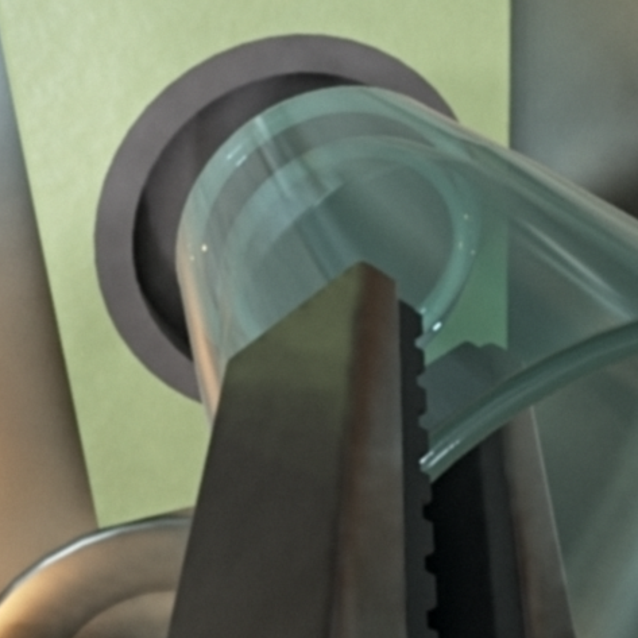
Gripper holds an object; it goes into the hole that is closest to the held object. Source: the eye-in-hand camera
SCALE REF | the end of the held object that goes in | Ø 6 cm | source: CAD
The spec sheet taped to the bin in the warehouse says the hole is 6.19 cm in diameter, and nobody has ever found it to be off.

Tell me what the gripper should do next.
Tilt the object's tail end 8° toward the top of the picture, pivoting on its leading end. Shift the object 4.8 mm to the left and 1.4 mm toward the bottom of the picture. Then slide it straight in.
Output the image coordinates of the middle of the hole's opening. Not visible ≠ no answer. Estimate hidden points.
x=300, y=239
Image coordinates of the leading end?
x=332, y=237
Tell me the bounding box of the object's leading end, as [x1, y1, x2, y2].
[176, 84, 473, 368]
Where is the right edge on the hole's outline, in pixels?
x=451, y=222
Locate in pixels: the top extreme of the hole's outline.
x=297, y=71
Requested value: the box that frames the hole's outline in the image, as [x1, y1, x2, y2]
[132, 71, 451, 387]
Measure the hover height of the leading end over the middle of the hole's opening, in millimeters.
4.6
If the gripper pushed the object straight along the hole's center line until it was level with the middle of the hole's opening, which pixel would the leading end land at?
x=324, y=229
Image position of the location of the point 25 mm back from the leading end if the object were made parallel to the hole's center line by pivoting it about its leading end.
x=380, y=285
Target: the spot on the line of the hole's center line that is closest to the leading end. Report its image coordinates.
x=307, y=247
